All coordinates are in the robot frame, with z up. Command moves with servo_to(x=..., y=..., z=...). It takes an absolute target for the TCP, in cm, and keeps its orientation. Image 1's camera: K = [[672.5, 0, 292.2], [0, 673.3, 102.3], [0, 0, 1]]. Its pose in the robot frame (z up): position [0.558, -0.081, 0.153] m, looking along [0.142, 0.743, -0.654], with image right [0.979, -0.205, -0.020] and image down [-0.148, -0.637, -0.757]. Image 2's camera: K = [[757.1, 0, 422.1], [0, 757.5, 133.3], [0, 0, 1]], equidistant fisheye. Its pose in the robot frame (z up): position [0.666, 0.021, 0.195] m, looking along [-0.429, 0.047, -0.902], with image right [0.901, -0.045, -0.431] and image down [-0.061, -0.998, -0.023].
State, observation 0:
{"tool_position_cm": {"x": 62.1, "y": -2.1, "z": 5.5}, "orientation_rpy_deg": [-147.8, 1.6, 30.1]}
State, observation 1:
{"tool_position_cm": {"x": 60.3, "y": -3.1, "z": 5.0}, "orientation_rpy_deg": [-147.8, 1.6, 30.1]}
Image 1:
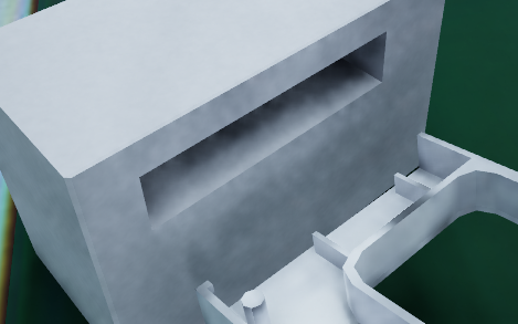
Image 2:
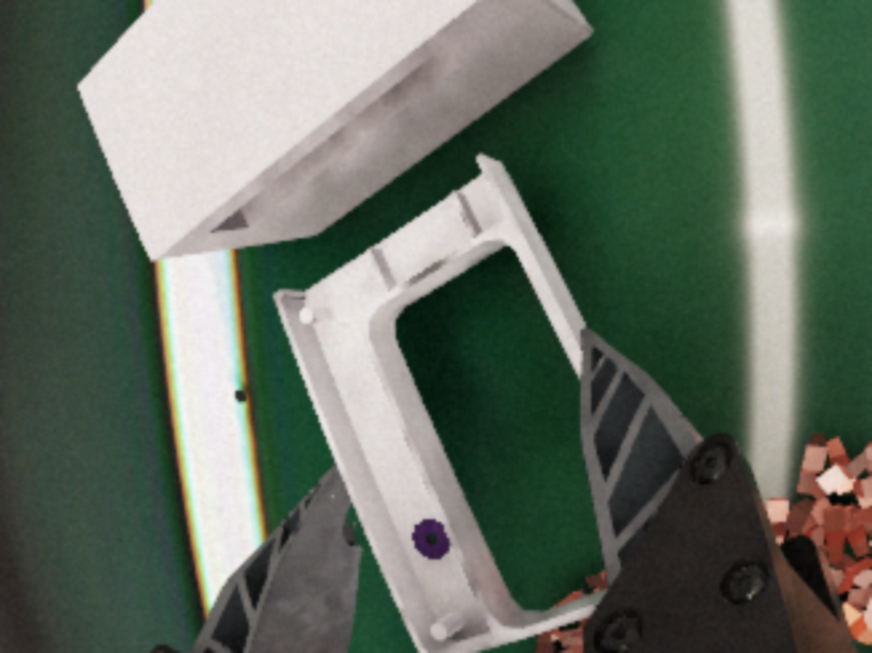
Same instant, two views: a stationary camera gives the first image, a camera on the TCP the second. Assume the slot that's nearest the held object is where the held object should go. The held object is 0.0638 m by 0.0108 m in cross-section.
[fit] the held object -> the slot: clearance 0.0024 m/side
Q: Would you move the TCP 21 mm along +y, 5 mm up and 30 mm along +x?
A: servo_to(x=63.3, y=-1.0, z=5.5)
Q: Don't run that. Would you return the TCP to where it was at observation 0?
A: servo_to(x=62.1, y=-2.1, z=5.5)
